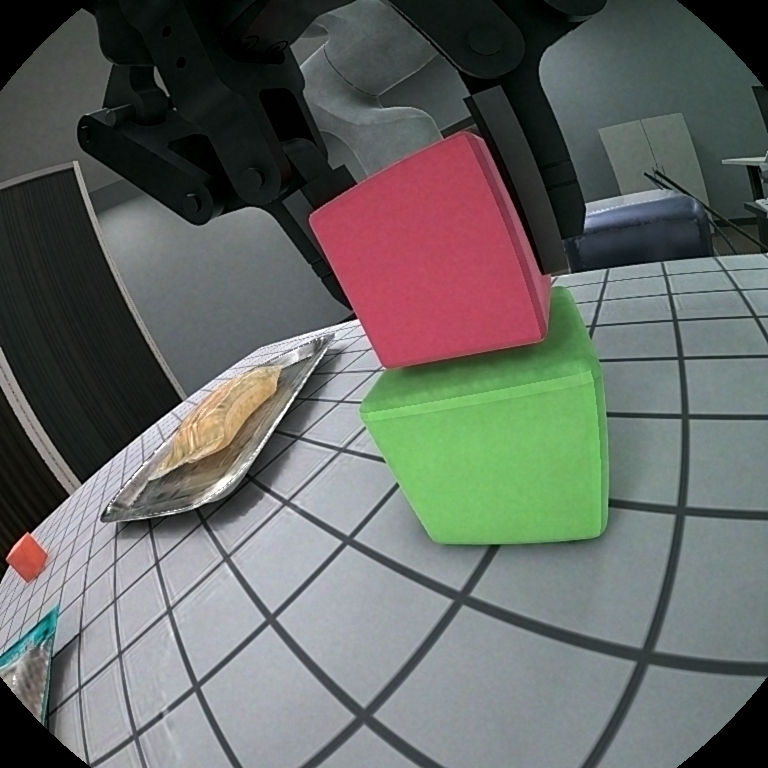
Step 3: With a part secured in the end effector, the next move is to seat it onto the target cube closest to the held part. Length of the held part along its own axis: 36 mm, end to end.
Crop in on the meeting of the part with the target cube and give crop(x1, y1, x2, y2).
crop(220, 80, 660, 520)
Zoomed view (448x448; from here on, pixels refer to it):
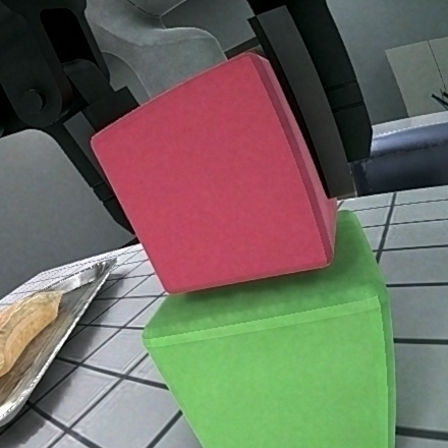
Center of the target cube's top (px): (262, 257)
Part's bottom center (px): (262, 245)
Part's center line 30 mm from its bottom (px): (209, 119)
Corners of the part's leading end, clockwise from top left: (221, 233), (339, 204), (334, 268), (164, 298)
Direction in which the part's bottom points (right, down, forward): [0.42, 0.82, 0.38]
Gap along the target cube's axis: 2.9 mm
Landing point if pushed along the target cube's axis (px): (266, 256)
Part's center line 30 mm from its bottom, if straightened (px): (210, 119)
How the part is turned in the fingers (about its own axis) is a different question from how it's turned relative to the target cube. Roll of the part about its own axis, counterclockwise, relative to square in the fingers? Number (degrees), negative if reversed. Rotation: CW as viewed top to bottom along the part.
-7
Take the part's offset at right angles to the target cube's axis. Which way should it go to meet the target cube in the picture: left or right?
Left
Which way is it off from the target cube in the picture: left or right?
Right
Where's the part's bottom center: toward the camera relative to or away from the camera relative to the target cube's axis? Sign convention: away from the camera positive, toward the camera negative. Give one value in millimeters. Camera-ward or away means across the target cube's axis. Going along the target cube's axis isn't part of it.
-0.6
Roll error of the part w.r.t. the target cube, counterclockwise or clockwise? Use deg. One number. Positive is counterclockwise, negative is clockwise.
-6
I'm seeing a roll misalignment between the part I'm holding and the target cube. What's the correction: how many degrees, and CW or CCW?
6° CCW
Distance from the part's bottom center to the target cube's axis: 1.2 mm
